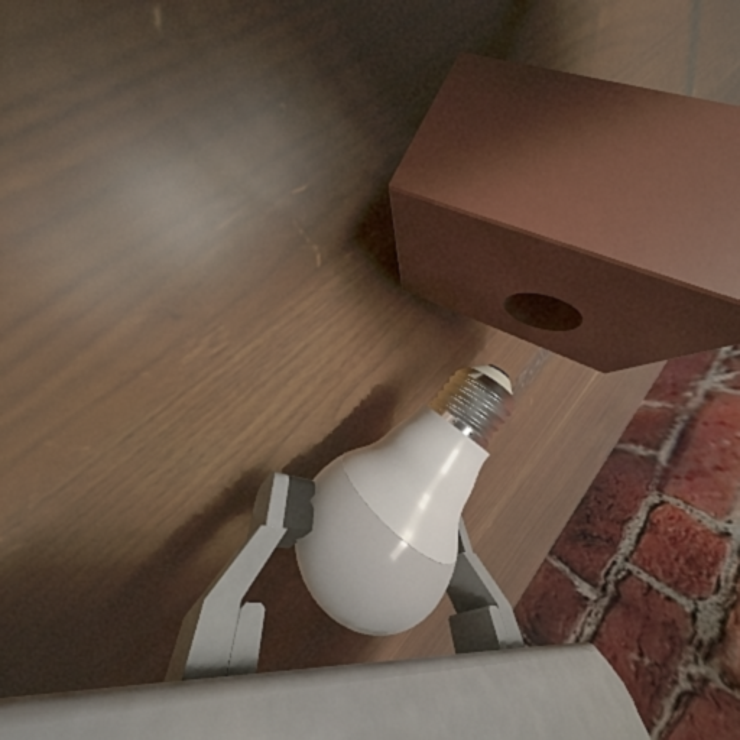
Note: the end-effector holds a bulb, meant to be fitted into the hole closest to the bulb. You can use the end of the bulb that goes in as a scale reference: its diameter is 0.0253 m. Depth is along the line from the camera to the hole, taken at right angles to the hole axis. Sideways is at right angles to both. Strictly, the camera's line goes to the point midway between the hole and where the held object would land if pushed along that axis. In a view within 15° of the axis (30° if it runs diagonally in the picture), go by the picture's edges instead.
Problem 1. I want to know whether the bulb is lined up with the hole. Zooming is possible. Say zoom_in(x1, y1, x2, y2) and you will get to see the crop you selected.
zoom_in(250, 170, 690, 610)
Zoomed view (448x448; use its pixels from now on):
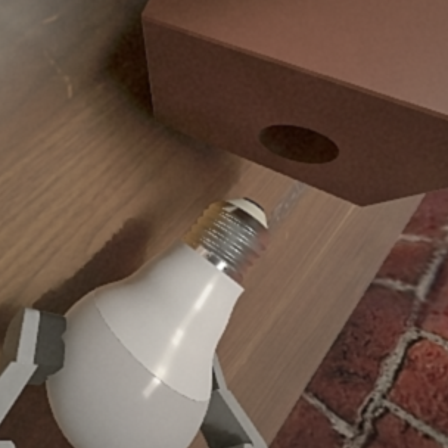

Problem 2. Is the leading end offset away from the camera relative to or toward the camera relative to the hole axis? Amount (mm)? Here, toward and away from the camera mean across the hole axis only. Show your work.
Leading end at (254, 203), hole at (295, 145)
Gap along the axis ≈ 24.3 mm
Pushed straight in, it lands at (282, 145)
Its miss has a component of 4.5 px away from the camera
Scale that way ≈ 1.27 px/mm
Offset = 4.5 / 1.27 = 3.5 mm
=> Away, 3.5 mm

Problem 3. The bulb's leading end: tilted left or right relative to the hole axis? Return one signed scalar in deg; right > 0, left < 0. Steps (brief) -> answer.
Leading end at (254, 203)
50 mm back along its center line: (171, 308)
If it were straight, that would be at (194, 326)
The difference has a component of 28.5 px left
At about 2.92 px/mm, that's 28.5 / 2.92 = 9.8 mm
Its back end leans asin(9.8 / 50) = 11° that way, so its leading end points right
=> 11
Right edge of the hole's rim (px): (337, 157)
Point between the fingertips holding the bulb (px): (122, 332)
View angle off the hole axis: 64°
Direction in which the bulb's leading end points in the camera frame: [0.62, -0.79, -0.01]
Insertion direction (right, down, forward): [0.46, -0.89, 0.06]
